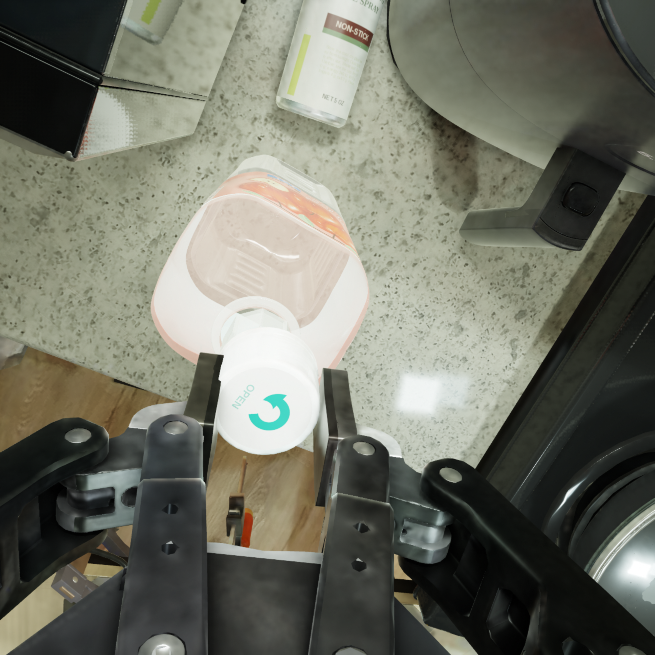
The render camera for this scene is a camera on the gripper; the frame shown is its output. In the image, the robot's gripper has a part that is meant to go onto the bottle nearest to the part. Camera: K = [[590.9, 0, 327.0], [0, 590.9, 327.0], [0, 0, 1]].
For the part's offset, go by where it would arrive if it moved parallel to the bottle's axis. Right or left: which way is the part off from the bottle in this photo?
It's off to the right.
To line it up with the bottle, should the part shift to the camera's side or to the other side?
the other side
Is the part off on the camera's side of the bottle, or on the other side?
the camera's side
